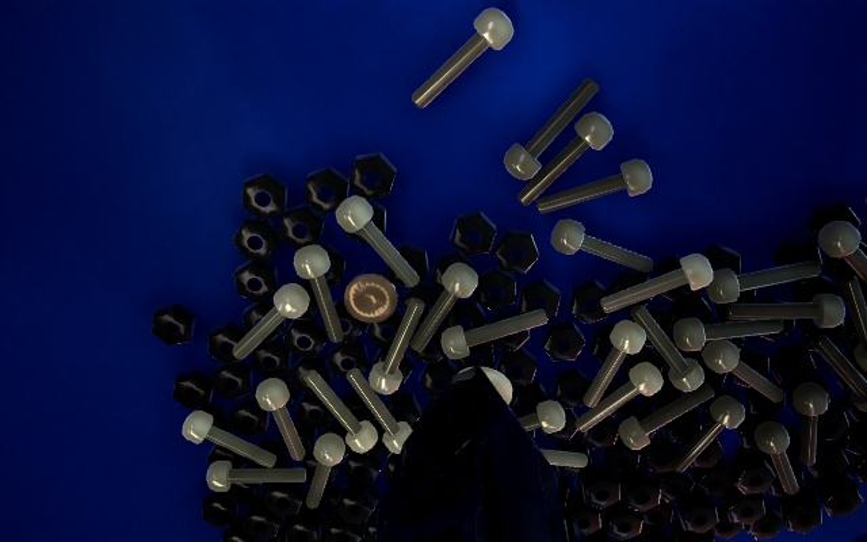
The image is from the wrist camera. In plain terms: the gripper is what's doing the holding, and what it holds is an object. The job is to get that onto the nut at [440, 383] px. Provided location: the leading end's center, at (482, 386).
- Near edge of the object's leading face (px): (481, 366)
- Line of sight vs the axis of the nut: 35°
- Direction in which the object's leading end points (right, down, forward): [0.19, -0.64, 0.74]
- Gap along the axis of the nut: 4 mm
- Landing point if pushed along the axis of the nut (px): (481, 376)

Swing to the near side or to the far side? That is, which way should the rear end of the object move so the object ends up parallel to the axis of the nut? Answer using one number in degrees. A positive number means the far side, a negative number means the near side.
-14

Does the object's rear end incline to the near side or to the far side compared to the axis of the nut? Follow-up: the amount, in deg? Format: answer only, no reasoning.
14° to the far side

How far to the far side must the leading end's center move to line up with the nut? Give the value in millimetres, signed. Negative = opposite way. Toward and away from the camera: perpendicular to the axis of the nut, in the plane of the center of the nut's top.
1

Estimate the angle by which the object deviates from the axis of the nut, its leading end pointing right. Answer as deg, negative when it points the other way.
11

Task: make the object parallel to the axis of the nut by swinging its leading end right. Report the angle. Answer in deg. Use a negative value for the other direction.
-11
